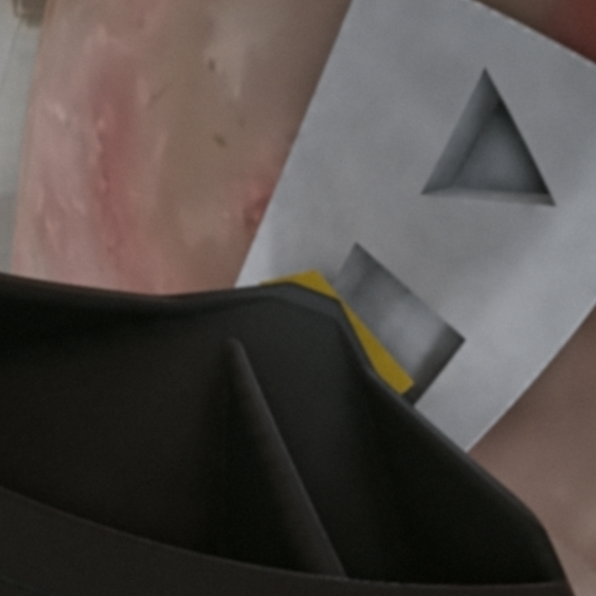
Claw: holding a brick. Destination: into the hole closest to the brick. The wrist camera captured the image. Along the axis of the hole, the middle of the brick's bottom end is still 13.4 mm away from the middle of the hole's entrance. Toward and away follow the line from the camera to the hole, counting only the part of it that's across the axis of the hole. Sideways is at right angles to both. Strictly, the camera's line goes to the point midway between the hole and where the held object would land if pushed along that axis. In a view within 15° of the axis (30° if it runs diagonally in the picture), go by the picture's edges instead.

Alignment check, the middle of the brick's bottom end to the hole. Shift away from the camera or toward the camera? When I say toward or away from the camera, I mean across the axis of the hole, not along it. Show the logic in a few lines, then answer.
Leading end at (318, 369), hole at (374, 341)
Gap along the axis ≈ 13.4 mm
Pushed straight in, it lands at (356, 350)
Its miss has a component of 20.1 px away from the camera
Scale that way ≈ 3.2 px/mm
Offset = 20.1 / 3.2 = 6.3 mm
Answer: Toward
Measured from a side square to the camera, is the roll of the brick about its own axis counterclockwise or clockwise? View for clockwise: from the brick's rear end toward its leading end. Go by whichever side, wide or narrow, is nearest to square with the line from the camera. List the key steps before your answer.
Across its leading end, its midline runs from (275, 315) to (364, 424)
Square to the camera, that would run from (285, 306) to (351, 431)
So it's rolled about 14° counterclockwise
Answer: Counterclockwise
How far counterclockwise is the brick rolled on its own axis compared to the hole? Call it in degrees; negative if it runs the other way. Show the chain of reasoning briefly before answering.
Across its leading end, its midline runs from (275, 315) to (364, 424)
Matched to the hole, that would run from (270, 321) to (371, 418)
So it's rolled about 8° clockwise
Answer: -8
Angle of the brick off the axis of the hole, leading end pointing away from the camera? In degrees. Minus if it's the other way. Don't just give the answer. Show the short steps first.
Leading end at (318, 369)
10 mm back along its center line: (292, 382)
If it were straight, that would be at (285, 384)
The difference has a component of 5.8 px toward the camera
At about 3.06 px/mm, that's 5.8 / 3.06 = 1.9 mm
Its rear end leans asin(1.9 / 10) = 11° that way, so its leading end points away from the camera
Answer: 11
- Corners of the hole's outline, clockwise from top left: (355, 241), (466, 339), (391, 433), (301, 340)
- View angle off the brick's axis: 37°
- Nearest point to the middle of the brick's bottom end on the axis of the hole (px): (336, 360)
